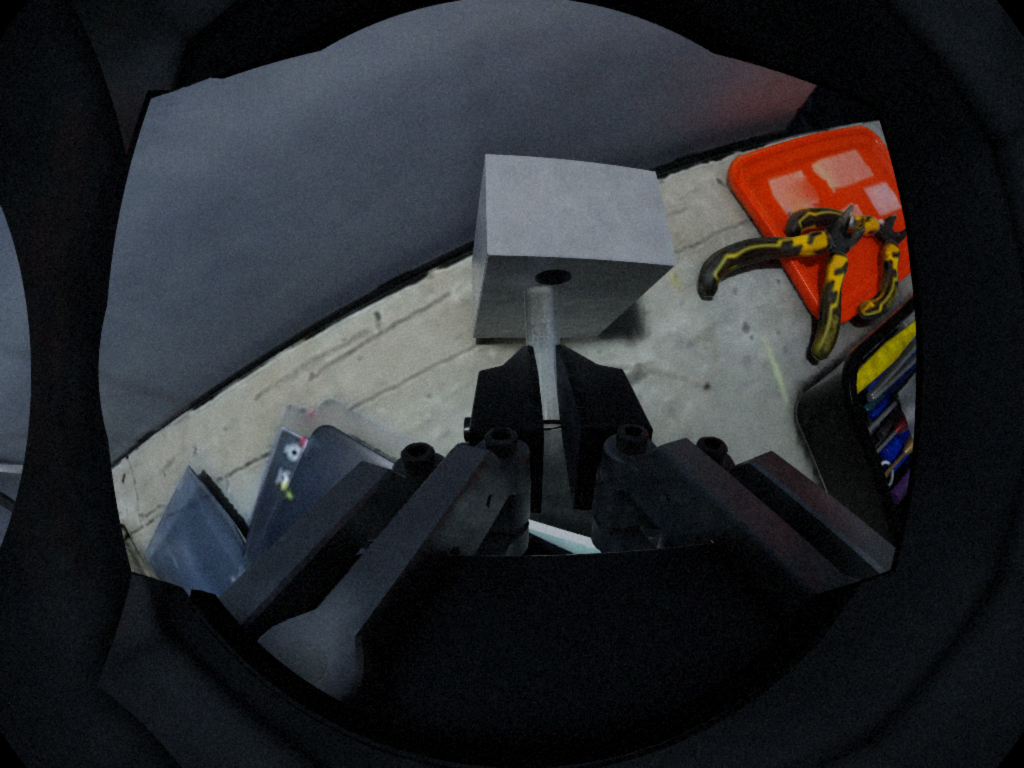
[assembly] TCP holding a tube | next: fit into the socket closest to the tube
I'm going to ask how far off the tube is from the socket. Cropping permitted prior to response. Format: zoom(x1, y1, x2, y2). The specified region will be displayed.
zoom(420, 210, 620, 410)
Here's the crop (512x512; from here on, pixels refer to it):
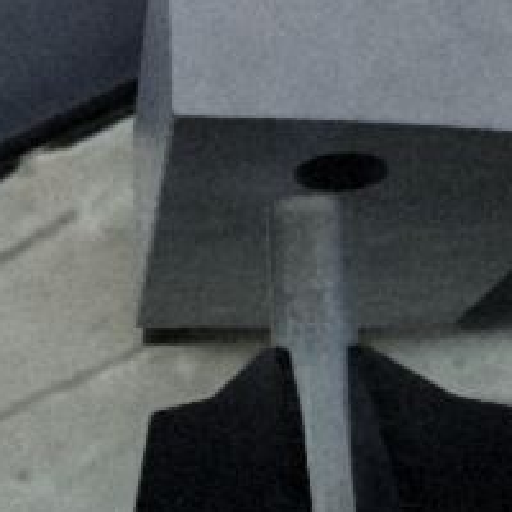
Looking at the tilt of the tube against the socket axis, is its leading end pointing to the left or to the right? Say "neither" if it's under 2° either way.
neither
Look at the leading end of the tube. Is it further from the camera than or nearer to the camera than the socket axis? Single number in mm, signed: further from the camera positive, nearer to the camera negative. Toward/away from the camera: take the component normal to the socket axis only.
8.0
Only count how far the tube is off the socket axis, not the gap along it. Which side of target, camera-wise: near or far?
Far.
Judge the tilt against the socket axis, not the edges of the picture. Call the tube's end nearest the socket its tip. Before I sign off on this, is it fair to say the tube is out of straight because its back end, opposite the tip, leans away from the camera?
No
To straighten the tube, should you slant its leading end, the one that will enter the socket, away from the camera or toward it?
toward
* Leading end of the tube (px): (307, 209)
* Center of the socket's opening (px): (341, 173)
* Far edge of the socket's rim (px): (342, 191)
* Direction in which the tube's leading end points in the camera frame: [-0.03, -0.96, 0.28]
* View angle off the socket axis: 66°
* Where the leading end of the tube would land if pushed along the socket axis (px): (307, 201)
